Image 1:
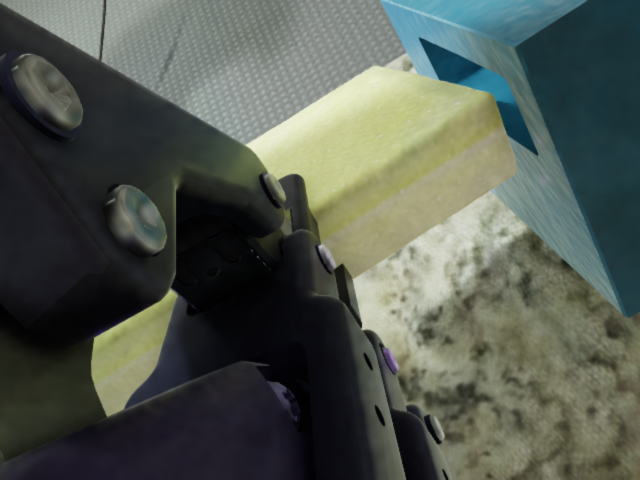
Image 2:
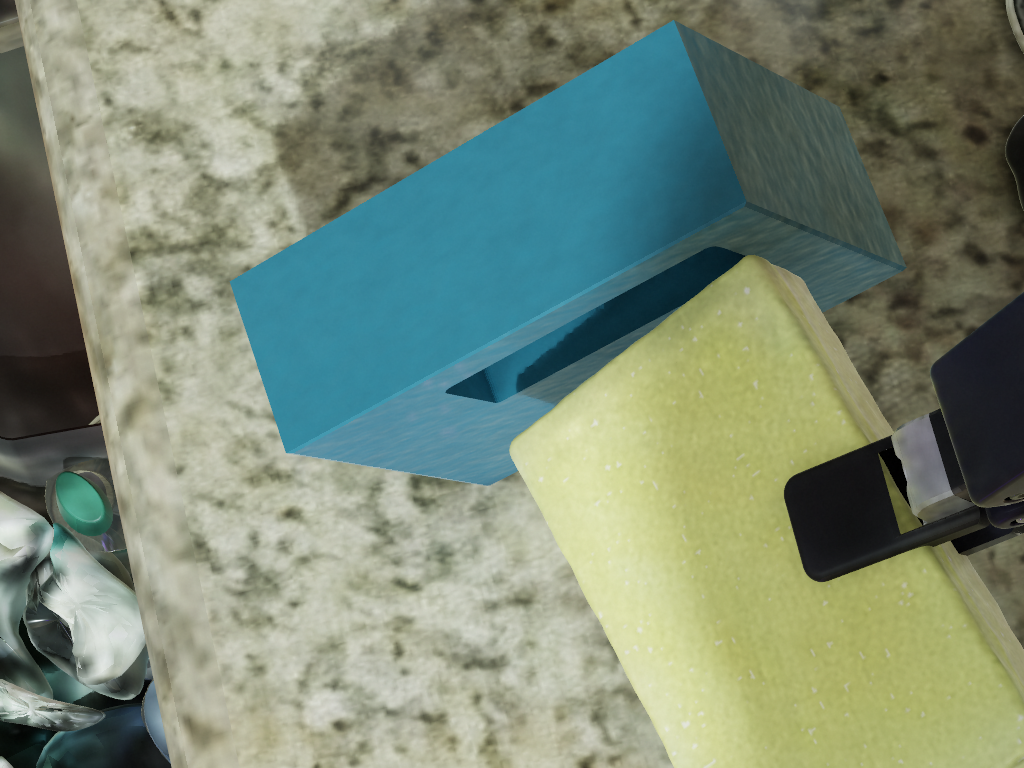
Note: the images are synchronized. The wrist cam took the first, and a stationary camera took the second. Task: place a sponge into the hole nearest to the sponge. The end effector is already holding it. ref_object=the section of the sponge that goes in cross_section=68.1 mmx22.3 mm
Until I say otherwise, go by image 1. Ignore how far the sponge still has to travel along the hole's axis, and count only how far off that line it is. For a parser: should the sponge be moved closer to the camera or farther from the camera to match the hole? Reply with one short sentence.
It should be moved farther from the camera.
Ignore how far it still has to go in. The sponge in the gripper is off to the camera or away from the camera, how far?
To the camera, 10 mm.
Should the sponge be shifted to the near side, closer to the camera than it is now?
No
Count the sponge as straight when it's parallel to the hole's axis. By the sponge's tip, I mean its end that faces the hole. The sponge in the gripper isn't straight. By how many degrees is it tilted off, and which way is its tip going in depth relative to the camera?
11°, tip away from the camera
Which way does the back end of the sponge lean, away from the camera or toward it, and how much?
Toward the camera, 11 degrees.
